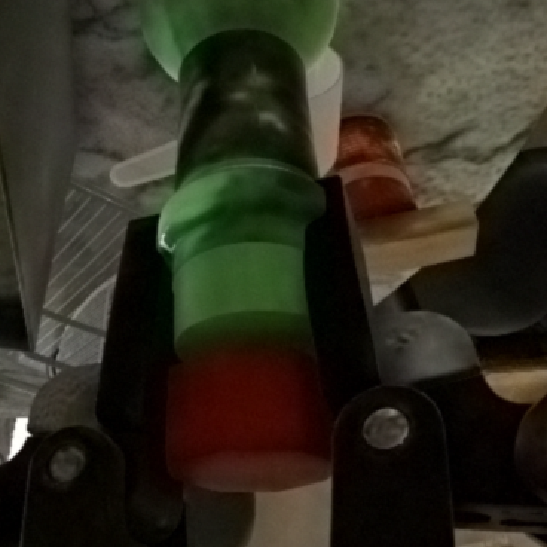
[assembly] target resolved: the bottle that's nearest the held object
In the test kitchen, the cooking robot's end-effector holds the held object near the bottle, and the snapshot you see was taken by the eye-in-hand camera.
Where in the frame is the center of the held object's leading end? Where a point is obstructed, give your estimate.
(252, 385)
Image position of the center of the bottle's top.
(254, 349)
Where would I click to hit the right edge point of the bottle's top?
(335, 344)
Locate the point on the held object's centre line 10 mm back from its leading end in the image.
(254, 450)
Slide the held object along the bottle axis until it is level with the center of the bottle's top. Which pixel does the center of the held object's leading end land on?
(251, 365)
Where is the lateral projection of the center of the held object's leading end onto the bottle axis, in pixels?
(255, 370)
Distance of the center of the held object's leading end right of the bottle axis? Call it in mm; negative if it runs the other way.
-0.5
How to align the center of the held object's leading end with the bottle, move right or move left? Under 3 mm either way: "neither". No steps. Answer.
neither
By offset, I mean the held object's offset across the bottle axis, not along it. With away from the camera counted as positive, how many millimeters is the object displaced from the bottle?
5.2 mm
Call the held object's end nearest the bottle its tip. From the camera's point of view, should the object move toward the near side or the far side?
Toward the near side.
